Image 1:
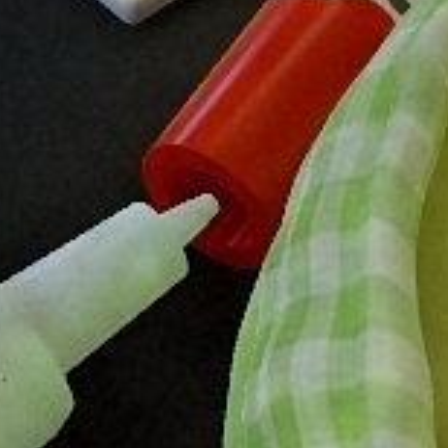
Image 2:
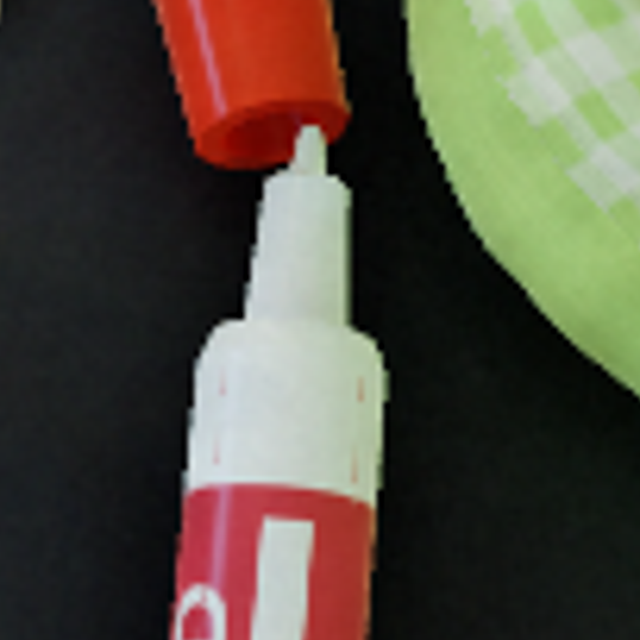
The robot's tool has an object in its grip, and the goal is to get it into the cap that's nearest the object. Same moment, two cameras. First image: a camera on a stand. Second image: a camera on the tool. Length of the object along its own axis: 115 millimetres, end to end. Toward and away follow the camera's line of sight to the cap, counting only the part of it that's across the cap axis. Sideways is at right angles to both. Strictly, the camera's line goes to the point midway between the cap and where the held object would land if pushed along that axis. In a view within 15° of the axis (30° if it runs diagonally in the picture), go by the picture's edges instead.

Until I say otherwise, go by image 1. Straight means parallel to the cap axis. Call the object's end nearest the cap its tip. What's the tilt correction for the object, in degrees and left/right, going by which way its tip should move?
13° left
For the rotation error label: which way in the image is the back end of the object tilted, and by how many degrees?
Left, 13°
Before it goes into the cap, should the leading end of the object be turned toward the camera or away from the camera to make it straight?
away
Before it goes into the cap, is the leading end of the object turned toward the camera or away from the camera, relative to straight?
toward
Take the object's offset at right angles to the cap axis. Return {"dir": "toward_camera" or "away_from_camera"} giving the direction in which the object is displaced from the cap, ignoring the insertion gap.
{"dir": "toward_camera"}
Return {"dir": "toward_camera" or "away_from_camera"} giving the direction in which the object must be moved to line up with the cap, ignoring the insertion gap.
{"dir": "away_from_camera"}
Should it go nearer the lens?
No
